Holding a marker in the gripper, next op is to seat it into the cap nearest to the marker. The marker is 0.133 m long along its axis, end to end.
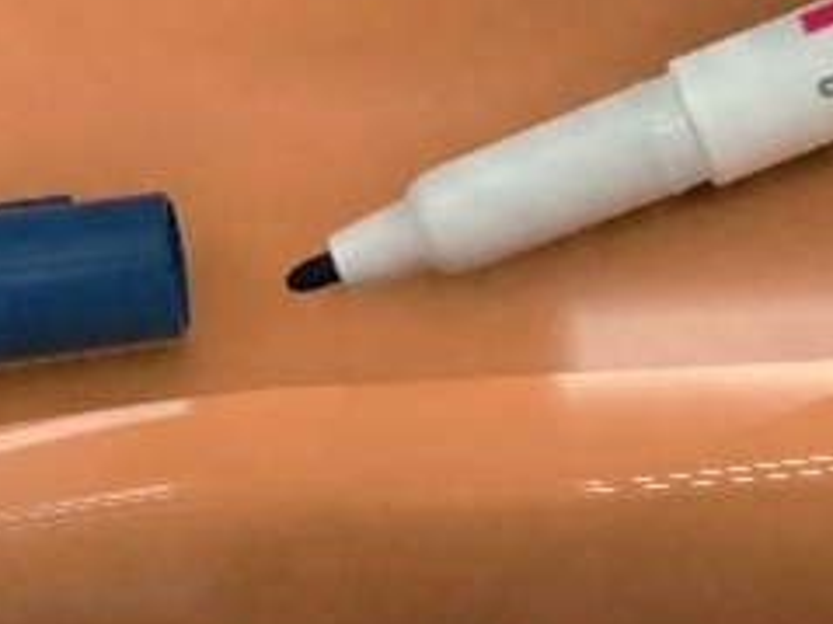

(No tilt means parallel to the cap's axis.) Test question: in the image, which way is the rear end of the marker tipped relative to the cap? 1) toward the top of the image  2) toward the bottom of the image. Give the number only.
1
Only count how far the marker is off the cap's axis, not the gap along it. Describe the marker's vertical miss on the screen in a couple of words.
Too far down
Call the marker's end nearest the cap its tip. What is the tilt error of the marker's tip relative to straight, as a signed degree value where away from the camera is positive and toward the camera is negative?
+7°
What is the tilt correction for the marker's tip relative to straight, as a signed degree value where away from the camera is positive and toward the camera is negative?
-7°
